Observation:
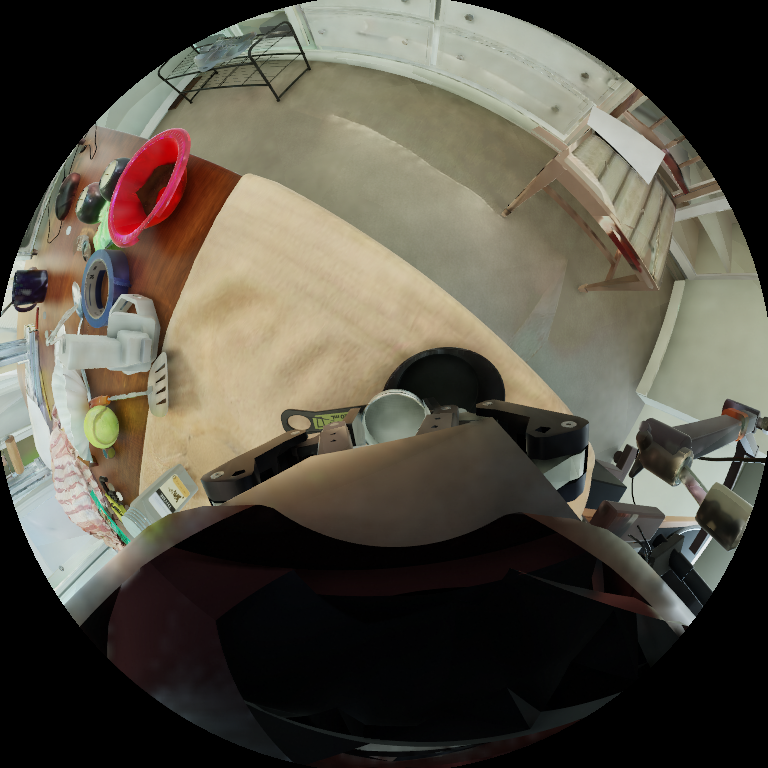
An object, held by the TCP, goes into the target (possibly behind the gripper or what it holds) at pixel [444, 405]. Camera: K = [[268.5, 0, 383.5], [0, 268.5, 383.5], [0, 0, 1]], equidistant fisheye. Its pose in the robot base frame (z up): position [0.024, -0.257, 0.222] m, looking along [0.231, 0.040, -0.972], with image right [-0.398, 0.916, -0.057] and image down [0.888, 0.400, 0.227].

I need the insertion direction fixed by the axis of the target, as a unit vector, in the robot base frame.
[0.00, 0.00, -1.00]
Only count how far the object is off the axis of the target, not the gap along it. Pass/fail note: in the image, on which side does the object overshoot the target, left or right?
Left
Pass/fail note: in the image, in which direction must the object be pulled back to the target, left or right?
Right
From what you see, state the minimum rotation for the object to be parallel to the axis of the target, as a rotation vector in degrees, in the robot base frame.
[1, -1, 0]
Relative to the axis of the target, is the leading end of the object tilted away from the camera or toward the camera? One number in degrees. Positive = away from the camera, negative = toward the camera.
-1
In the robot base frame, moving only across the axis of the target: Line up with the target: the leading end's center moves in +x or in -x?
-x
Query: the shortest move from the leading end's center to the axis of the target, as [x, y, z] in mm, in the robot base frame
[-18.0, 28.9, 0.0]
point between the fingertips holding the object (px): x=395, y=417
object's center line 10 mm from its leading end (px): x=395, y=425
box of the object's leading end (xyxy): [364, 388, 428, 447]
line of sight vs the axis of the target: 20°
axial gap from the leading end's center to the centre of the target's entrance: 14.6 mm
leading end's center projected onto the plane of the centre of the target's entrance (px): x=396, y=412
